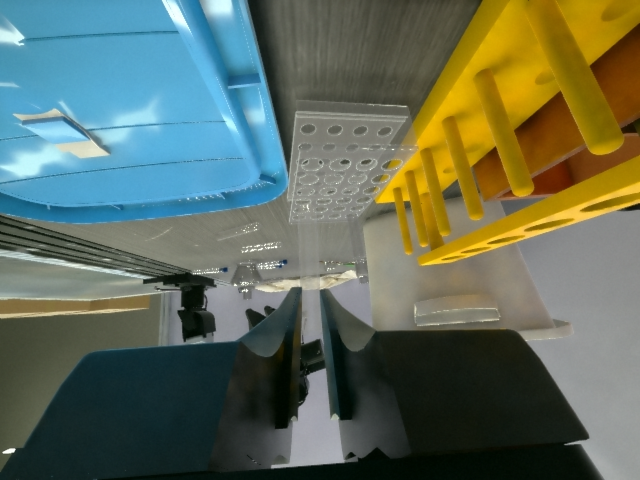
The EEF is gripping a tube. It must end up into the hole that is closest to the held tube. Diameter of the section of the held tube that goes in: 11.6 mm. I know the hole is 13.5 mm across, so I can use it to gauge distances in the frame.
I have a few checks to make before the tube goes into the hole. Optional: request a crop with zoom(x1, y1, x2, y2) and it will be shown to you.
zoom(240, 140, 380, 280)
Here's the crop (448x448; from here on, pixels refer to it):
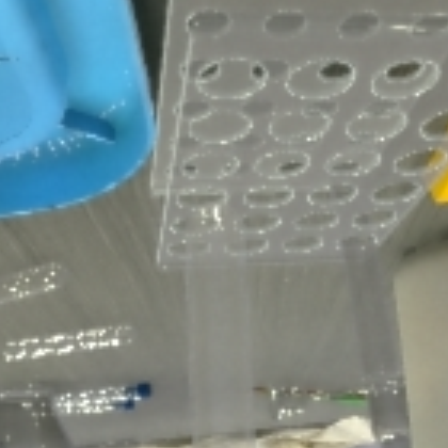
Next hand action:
Tilt the tube's rear end 4° right and 10° toward the camera, pivoting on its leading end. Move the tube 6.2 mm right. Then push it straight in.
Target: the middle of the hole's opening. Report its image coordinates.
(232, 80)
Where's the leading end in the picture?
(213, 202)
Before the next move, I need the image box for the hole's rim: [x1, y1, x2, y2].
[198, 61, 266, 99]
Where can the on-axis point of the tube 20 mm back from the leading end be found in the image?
(217, 304)
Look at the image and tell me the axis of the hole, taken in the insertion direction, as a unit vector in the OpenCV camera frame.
[-0.11, -0.96, 0.26]
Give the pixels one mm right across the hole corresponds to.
4.9
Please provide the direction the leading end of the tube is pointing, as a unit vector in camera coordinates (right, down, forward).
[-0.04, -0.99, 0.09]
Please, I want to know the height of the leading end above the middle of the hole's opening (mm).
25.9
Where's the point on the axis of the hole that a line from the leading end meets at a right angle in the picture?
(245, 198)
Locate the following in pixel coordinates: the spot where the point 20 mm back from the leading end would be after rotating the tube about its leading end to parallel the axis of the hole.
(224, 300)
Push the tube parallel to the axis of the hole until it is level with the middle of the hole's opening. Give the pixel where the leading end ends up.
(201, 84)
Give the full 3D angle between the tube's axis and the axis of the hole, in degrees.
11
